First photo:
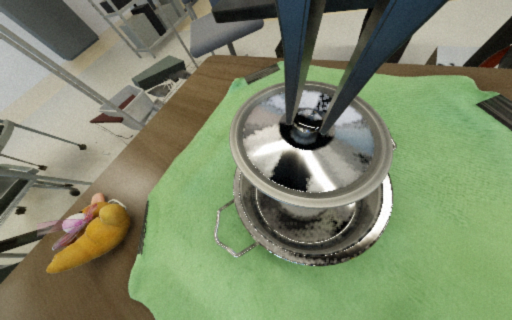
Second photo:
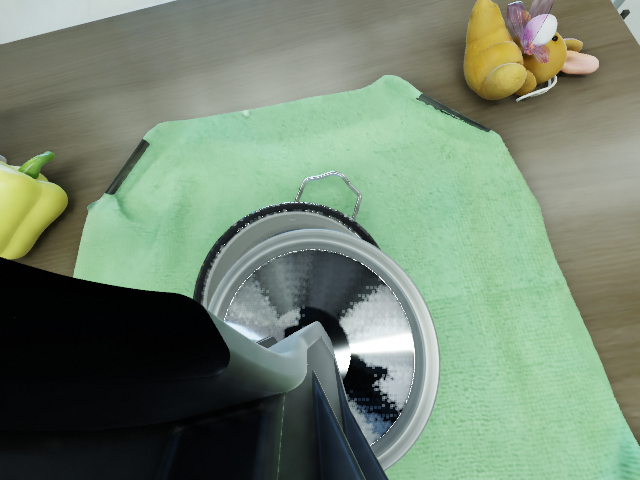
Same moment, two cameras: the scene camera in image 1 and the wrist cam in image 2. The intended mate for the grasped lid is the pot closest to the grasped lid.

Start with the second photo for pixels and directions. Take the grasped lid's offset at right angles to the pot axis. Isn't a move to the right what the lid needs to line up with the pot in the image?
No
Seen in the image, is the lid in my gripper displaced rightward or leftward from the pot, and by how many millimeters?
Rightward, 12 mm
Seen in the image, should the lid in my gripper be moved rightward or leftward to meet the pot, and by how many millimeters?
Leftward, 12 mm
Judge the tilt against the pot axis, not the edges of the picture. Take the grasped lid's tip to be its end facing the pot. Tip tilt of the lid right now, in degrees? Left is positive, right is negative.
-8°
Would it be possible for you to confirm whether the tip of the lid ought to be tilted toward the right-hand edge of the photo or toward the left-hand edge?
It ought to be tilted toward the left-hand edge.
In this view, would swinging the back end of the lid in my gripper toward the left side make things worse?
Yes
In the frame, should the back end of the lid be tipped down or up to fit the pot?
up
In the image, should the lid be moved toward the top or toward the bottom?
Top
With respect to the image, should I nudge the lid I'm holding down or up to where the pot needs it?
up
